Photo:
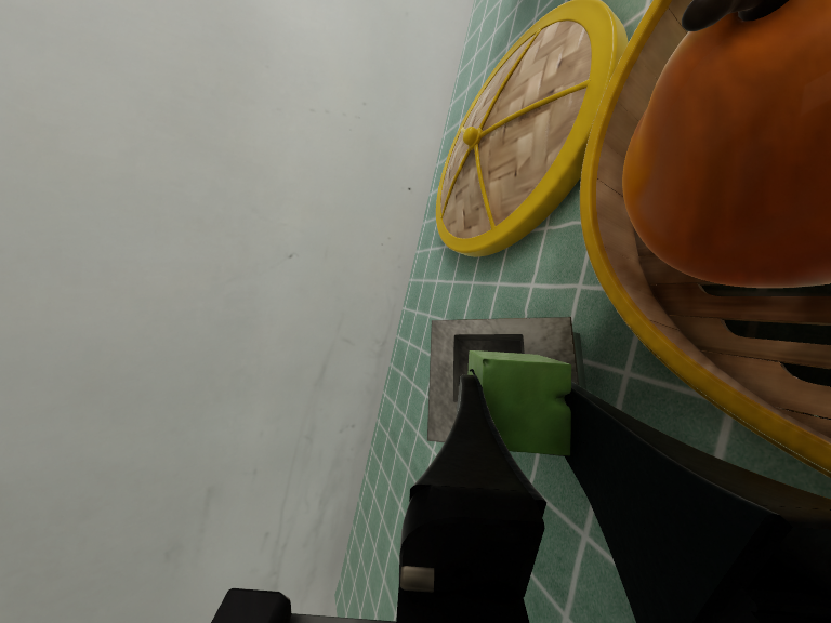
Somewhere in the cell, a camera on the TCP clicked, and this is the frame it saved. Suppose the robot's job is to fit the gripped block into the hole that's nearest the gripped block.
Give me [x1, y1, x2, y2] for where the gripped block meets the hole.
[400, 300, 580, 480]
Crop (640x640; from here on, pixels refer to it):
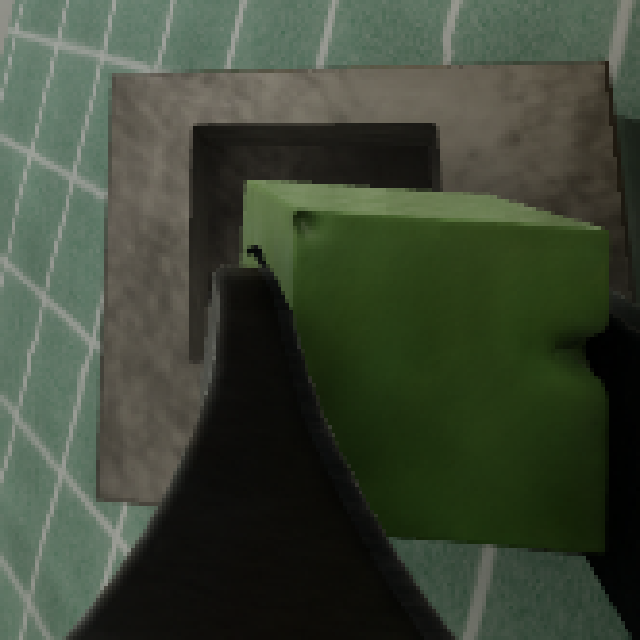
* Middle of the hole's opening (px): (314, 244)
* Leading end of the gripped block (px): (361, 310)
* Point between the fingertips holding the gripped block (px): (394, 332)
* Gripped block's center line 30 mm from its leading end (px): (450, 377)
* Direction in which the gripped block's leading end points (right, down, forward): [0.01, 0.05, 1.00]
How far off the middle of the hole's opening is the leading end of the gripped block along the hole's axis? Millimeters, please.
Can't tell exactly when looking along the axis: about 0 to 11 mm. A look from the side would help.
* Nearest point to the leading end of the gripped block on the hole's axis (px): (311, 239)
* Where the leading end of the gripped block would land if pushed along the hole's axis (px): (361, 311)
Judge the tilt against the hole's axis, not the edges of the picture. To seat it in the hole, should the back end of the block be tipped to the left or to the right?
left
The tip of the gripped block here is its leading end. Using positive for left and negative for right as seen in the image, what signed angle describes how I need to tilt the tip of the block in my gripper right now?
-16.2°
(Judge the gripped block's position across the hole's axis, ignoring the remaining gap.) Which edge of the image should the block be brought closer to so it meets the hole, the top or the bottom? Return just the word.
top
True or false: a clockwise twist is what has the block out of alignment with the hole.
True
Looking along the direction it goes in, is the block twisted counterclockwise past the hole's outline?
No.
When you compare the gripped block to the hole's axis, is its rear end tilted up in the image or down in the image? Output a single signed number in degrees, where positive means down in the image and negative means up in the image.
14.4
